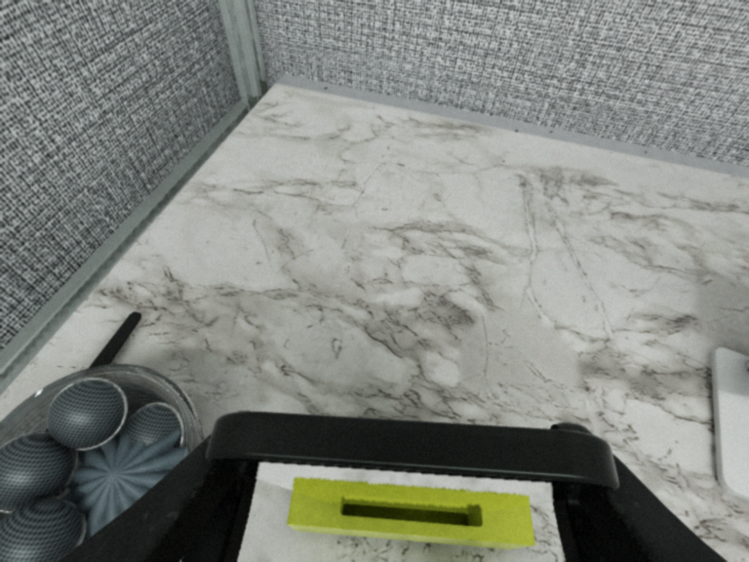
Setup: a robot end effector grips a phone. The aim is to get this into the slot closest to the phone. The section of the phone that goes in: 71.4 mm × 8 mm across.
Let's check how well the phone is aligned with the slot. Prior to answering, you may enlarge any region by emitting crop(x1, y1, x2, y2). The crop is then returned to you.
crop(260, 192, 630, 562)
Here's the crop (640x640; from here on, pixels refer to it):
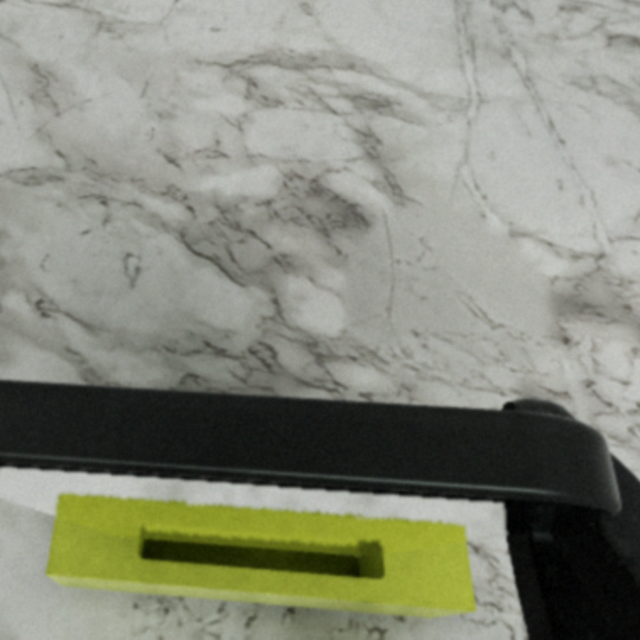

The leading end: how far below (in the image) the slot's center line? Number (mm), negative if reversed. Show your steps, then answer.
Leading end at [242, 530], slot at [261, 551]
Gap along the axis ≈ 21.8 mm
Pushed straight in, it lands at [235, 540]
Its miss has a component of 10.2 px toward the top of the picture
Scale that way ≈ 3.86 px/mm
Offset = 10.2 / 3.86 = 2.6 mm
Answer: -2.6

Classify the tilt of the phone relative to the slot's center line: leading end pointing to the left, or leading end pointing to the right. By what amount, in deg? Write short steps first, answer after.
Leading end at [242, 530]
50 mm back along its center line: [243, 515]
If it were straight, that would be at [264, 496]
The difference has a component of 21.5 px to the left
At about 4.7 px/mm, that's 21.5 / 4.7 = 4.6 mm
Its back end leans asin(4.6 / 50) = 5° that way, so its leading end points to the right
Answer: 5° right

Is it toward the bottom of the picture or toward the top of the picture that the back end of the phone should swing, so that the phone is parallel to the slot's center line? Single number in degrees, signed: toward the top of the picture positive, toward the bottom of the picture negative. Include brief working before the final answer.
Leading end at [242, 530]
50 mm back along its center line: [243, 515]
If it were straight, that would be at [264, 496]
The difference has a component of 19.0 px toward the bottom of the picture
At about 5.24 px/mm, that's 19.0 / 5.24 = 3.6 mm
Its back end leans asin(3.6 / 50) = 4° that way, so its leading end points toward the top of the picture
Answer: 4

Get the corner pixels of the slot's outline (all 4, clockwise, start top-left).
[141, 523], [382, 544], [385, 579], [137, 558]

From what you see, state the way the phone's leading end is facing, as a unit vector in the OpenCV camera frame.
[0.05, 0.53, 0.85]

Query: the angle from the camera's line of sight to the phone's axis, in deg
3
